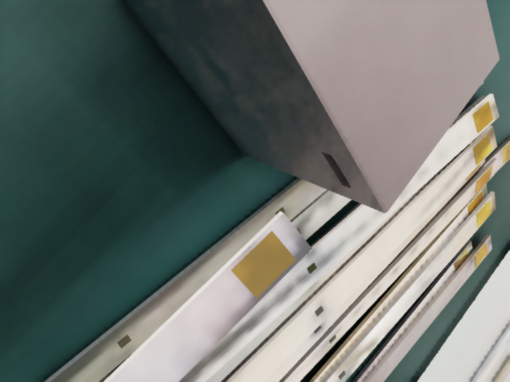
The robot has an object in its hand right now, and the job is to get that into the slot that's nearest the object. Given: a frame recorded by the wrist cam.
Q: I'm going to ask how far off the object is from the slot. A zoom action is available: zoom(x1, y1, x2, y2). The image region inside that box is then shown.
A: zoom(190, 102, 470, 382)
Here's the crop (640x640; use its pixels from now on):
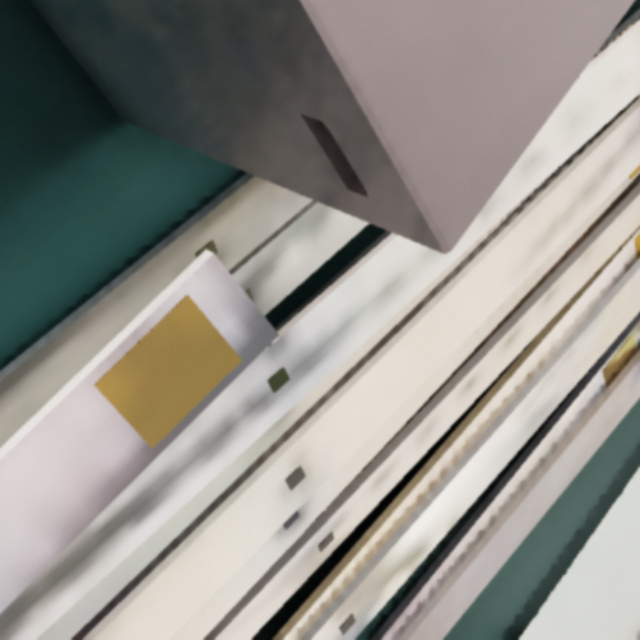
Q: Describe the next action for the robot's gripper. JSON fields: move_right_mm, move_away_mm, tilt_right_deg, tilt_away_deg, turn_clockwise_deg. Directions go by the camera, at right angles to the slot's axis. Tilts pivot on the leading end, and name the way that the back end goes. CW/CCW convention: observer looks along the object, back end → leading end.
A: {"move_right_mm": -0.7, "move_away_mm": 2.1, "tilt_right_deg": 8, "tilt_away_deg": -2, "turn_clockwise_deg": 18}
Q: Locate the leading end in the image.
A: (243, 292)
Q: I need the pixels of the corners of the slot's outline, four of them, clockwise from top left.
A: (300, 114), (324, 122), (371, 198), (348, 189)
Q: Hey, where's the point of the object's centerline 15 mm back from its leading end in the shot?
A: (100, 433)
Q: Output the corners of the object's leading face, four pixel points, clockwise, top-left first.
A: (206, 249), (213, 253), (279, 335), (271, 330)
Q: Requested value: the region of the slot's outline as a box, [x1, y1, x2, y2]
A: [300, 114, 371, 198]
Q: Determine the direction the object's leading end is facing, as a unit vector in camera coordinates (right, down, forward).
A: [0.72, -0.68, 0.17]
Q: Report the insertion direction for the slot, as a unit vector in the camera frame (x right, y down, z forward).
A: [0.62, -0.76, 0.22]
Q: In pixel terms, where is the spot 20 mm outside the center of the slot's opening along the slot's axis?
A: (184, 353)
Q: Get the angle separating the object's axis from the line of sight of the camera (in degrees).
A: 80 degrees
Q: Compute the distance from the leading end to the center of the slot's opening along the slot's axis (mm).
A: 13.9 mm
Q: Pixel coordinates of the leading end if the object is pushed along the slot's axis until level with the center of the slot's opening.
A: (349, 155)
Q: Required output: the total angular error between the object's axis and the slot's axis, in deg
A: 8 degrees
